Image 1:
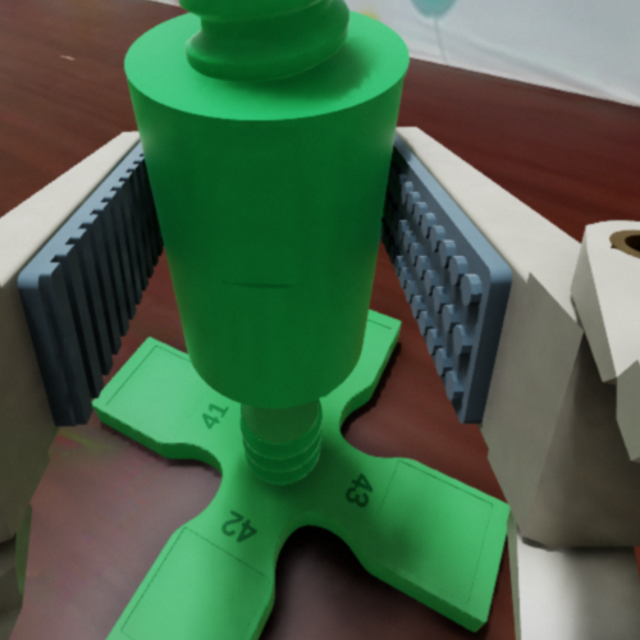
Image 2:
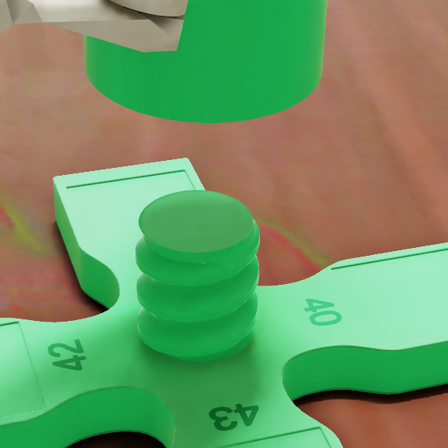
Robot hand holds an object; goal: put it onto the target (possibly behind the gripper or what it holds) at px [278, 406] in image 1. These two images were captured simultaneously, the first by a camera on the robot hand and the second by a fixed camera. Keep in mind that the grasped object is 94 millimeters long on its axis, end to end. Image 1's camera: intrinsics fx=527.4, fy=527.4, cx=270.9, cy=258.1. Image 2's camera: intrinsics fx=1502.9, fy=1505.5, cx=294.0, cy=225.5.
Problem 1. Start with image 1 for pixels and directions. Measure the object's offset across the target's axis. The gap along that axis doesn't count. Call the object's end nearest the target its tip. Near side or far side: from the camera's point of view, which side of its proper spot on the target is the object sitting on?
Far side

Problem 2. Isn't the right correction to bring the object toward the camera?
Yes

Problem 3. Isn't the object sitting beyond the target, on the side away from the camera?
Yes
